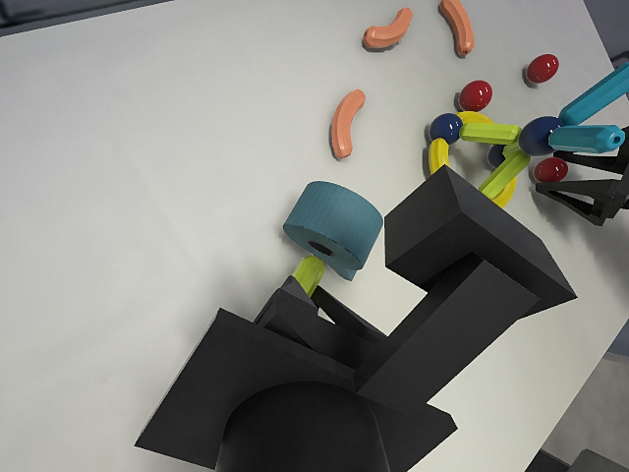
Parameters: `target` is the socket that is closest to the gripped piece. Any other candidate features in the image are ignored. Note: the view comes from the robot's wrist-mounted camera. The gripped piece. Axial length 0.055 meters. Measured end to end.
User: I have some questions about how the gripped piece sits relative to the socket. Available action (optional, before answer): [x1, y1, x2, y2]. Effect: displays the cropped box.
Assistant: [280, 210, 380, 310]
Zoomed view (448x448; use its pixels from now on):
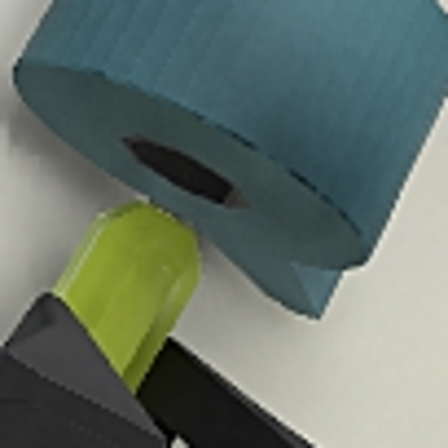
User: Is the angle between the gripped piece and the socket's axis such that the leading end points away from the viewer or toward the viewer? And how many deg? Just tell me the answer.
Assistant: Toward, 14°
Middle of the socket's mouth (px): [184, 172]
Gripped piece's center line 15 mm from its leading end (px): [119, 297]
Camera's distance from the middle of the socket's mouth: 20.2 cm
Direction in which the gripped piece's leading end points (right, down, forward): [0.51, -0.86, 0.01]
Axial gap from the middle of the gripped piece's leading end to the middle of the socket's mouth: 8.3 mm
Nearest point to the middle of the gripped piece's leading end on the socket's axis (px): [161, 216]
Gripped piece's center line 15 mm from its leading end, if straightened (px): [123, 299]
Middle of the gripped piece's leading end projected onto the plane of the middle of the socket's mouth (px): [190, 170]
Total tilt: 14°
